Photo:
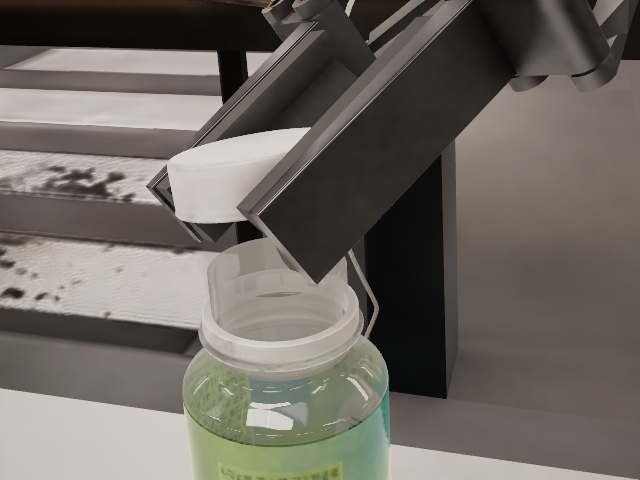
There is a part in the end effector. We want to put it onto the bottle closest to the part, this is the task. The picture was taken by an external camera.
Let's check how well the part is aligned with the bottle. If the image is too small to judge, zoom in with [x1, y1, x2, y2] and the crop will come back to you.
[140, 90, 470, 420]
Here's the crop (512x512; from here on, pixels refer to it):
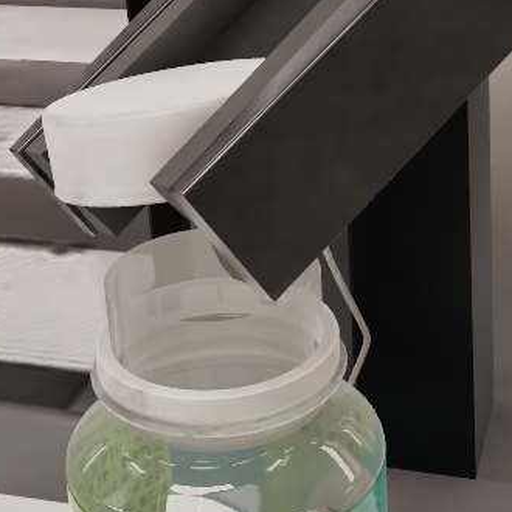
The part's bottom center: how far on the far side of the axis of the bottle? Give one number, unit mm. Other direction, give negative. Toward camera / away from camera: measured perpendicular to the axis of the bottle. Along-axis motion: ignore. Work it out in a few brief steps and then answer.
Bottom at (187, 167), bottle at (212, 273)
Gap along the axis ≈ 19.1 mm
Pushed straight on, it lands at (197, 278)
Its miss has a component of 4.4 px to the near side
Scale that way ≈ 2.86 px/mm
Offset = 4.4 / 2.86 = 1.5 mm
Answer: -1.5
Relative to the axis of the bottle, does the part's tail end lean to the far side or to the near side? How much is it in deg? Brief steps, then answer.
If it were straight, the part would be seen about 68° from end-on
It's seen about 78° from end-on
Its tail end leans 78 - 68 = 10° to the far side, so its bottom points to the near side
Answer: Far side, 10°
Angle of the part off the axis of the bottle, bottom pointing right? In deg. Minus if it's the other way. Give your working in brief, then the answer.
Bottom at (187, 167)
10 mm back along its center line: (175, 103)
If it were straight, that would be at (182, 105)
The difference has a component of 7.1 px left
At about 6.72 px/mm, that's 7.1 / 6.72 = 1.1 mm
Its tail end leans asin(1.1 / 10) = 6° that way, so its bottom points right
Answer: 6
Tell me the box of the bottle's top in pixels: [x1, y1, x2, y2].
[103, 226, 321, 327]
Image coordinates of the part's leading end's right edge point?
(318, 143)
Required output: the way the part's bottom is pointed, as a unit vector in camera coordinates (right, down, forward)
[0.16, 0.95, 0.27]
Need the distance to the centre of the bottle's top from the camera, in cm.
20.3 cm
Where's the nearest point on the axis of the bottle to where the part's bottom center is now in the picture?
(204, 162)
